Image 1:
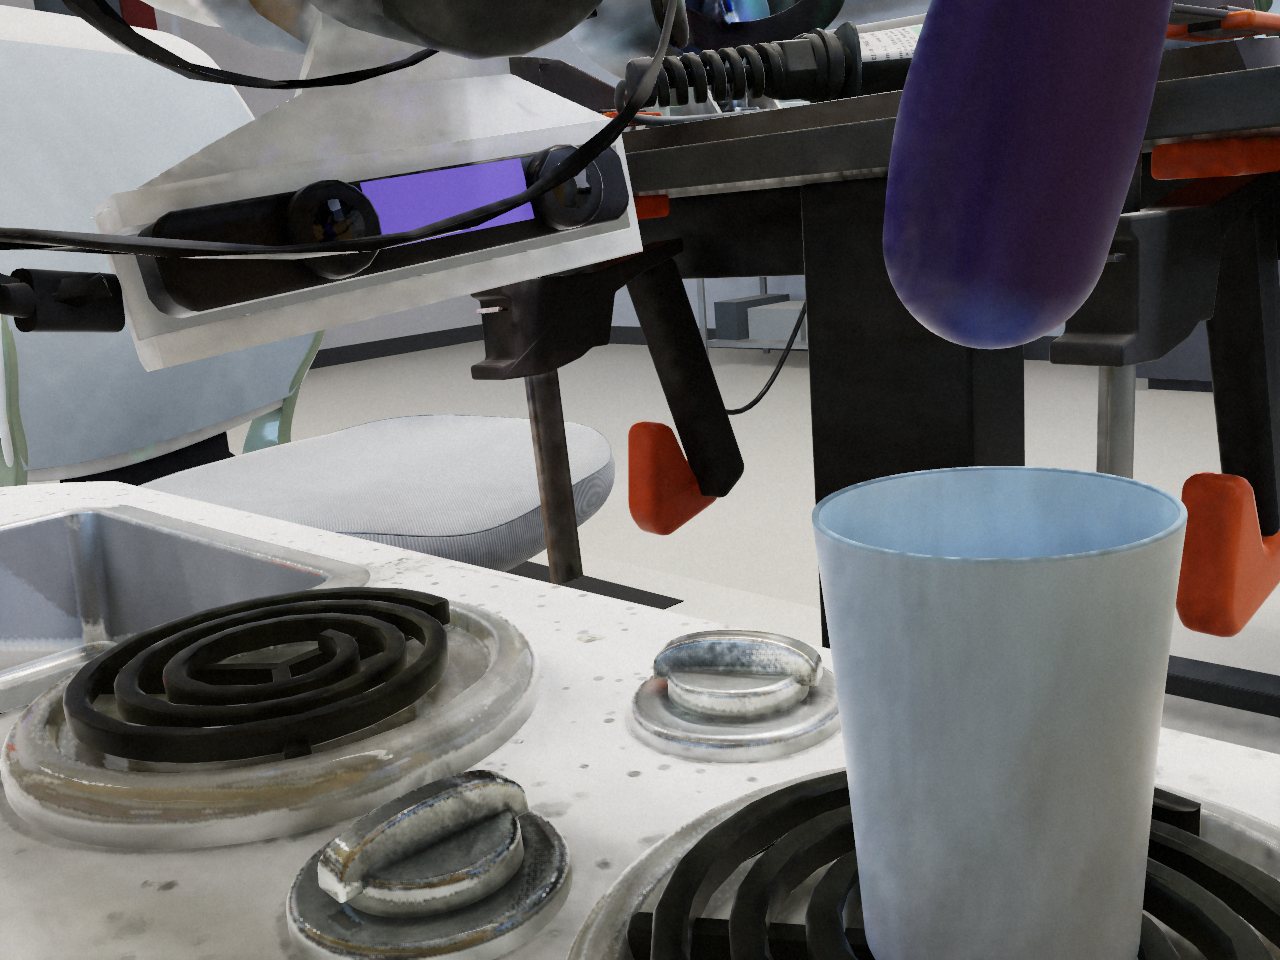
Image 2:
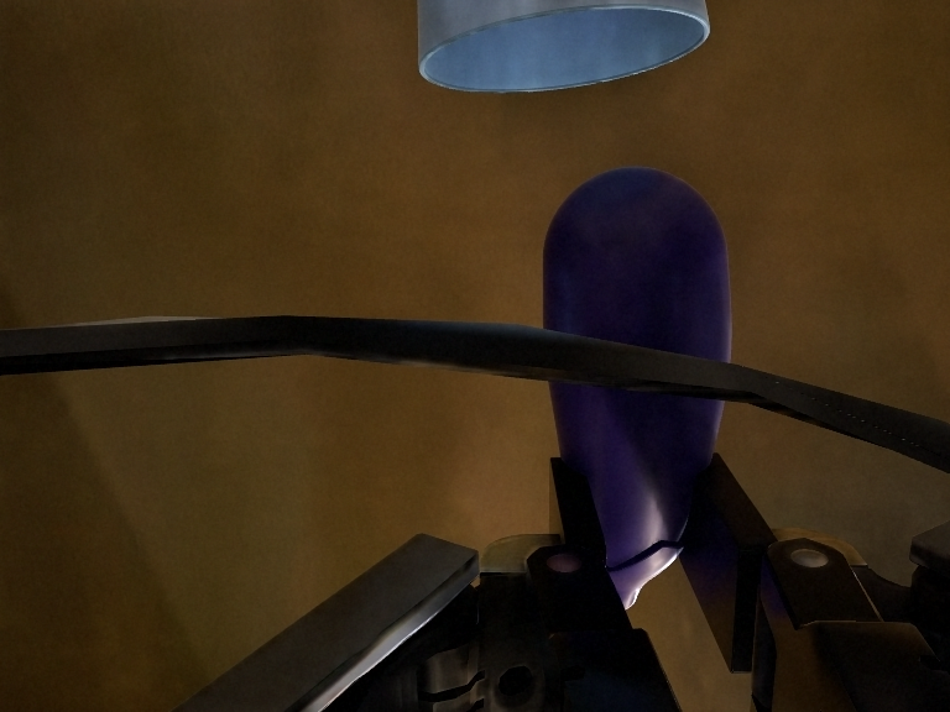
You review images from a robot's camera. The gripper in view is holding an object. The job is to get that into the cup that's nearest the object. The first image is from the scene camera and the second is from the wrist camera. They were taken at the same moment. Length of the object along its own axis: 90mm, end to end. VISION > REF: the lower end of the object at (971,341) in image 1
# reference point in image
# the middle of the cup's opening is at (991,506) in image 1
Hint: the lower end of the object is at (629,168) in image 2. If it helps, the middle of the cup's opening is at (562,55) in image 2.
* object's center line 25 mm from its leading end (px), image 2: (632,315)
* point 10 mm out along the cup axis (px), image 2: (568,115)

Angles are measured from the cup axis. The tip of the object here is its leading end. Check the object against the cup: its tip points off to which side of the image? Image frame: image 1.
Left

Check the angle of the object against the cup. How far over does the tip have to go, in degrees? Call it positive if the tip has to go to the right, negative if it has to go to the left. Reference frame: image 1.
+14°
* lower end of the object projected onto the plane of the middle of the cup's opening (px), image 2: (616,35)
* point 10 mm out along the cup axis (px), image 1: (990,434)

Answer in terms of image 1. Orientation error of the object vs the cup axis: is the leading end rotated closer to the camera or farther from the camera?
farther

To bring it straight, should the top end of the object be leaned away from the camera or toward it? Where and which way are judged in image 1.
Lean it 13 degrees away from the camera.

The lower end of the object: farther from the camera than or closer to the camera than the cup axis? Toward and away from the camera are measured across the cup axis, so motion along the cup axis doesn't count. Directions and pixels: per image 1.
farther

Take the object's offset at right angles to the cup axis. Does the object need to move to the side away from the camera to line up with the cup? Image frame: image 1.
No
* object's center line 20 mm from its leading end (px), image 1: (1007,202)
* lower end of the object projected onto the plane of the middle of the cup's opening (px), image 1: (973,485)
